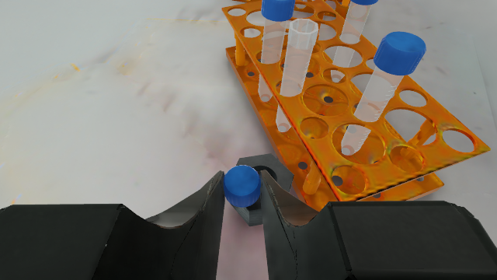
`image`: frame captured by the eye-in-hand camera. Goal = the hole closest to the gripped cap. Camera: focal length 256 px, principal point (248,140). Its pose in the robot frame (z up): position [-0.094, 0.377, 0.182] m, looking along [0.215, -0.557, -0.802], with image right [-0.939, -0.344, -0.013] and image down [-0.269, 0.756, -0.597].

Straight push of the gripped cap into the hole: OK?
Not yet. Move the gripped cap 11.6 mm right and 14.3 mm away from the camera. Then slide it straight in.
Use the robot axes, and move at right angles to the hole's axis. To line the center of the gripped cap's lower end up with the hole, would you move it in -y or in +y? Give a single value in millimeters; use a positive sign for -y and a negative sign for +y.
17.4
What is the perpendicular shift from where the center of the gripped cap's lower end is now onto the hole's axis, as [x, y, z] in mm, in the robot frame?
[-6.1, -17.4, 0.0]
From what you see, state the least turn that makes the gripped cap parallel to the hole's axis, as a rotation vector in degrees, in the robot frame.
[0, 0, 0]
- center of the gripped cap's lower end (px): (242,189)
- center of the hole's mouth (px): (260,179)
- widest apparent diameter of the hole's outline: 33 px
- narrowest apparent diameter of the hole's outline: 30 px
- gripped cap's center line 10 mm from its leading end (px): (241,182)
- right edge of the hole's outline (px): (277,179)
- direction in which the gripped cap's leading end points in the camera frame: [0.01, 0.59, 0.80]
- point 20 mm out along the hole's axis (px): (261,164)
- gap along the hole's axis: 14.6 mm
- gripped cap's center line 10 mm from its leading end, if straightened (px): (241,182)
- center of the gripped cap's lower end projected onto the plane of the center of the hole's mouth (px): (243,200)
